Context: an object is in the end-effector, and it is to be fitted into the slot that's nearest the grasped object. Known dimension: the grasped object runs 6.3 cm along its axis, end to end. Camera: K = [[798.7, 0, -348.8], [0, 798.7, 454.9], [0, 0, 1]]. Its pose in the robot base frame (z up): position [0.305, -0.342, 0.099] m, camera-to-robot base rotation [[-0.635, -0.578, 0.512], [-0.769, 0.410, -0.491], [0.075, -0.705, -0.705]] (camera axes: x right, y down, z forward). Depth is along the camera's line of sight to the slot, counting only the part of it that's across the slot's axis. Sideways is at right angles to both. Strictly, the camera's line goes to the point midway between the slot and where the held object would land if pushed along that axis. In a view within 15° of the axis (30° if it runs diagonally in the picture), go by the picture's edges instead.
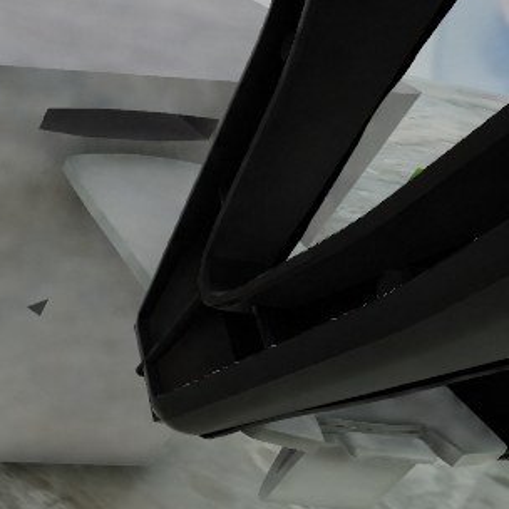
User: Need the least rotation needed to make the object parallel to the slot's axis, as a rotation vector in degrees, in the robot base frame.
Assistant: [0, 0, 5]
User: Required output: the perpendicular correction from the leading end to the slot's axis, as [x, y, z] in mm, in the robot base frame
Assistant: [1.7, 2.2, 4.5]
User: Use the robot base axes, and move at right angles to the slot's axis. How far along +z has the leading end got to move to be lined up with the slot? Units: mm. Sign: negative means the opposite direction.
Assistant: +4.5
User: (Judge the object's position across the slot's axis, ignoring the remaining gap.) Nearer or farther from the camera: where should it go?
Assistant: nearer
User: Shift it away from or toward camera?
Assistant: Toward
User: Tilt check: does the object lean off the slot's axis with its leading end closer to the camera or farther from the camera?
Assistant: Farther
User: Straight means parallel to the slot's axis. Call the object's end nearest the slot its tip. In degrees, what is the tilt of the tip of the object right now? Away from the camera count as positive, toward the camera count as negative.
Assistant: +5°
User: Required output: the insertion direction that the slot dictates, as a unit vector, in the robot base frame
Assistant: [0.79, -0.61, 0.00]
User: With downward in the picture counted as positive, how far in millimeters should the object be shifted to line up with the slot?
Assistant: -2.5 mm
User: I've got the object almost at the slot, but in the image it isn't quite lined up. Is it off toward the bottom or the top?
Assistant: bottom
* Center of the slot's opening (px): (129, 124)
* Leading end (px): (139, 163)
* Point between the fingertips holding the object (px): (305, 374)
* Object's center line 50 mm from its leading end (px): (317, 375)
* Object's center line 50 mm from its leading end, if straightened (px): (360, 378)
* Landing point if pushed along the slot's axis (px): (132, 155)
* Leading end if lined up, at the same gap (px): (136, 132)
